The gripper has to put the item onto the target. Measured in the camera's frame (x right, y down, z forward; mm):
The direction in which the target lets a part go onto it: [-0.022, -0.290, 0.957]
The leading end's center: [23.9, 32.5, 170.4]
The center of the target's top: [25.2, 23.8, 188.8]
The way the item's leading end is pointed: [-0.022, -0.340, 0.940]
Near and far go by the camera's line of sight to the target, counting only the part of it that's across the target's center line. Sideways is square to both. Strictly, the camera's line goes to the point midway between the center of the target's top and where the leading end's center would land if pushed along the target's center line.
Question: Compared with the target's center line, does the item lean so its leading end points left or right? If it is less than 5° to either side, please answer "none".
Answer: none
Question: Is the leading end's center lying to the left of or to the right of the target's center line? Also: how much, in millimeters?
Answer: 2.7 mm left
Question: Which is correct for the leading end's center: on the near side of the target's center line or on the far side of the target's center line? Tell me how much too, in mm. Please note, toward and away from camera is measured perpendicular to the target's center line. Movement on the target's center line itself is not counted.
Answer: 2.3 mm to the far side
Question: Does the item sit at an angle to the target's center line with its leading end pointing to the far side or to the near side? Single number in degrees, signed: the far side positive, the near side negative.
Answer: -3
